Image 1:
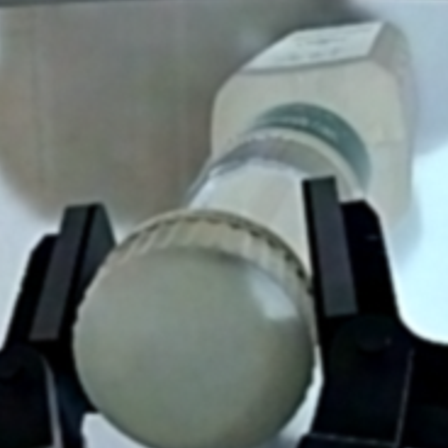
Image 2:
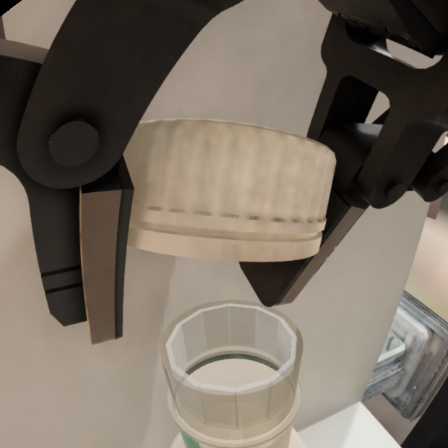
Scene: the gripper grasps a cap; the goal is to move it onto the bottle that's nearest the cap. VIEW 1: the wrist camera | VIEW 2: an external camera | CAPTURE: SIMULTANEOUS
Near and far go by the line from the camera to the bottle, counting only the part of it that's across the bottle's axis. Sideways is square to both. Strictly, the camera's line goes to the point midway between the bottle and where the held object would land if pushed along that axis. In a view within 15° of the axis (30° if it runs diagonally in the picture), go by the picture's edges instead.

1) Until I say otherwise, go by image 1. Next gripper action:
Tilt the cap's back end 6 degrees to the left and 8 degrees further from the camera, pivoting on its leading end. Move the cap 2 mm to the right and 4 mm nearer to the camera. Then push it straight on.

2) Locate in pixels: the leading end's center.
(205, 315)

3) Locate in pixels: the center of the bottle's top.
(260, 243)

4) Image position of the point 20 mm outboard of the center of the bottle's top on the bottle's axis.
(239, 280)

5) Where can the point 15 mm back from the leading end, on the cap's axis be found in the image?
(194, 350)

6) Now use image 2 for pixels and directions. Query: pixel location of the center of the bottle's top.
(231, 340)

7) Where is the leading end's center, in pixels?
(216, 229)

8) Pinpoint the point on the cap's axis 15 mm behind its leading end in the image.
(226, 155)

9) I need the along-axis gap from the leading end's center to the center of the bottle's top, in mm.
32 mm

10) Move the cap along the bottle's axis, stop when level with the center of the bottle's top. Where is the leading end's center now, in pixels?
(222, 348)

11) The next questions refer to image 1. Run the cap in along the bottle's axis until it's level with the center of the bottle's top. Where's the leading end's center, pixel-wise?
(245, 250)

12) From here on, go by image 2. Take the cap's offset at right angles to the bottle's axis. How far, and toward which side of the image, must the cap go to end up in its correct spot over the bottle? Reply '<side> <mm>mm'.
right 3mm

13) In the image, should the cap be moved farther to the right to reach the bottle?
Yes
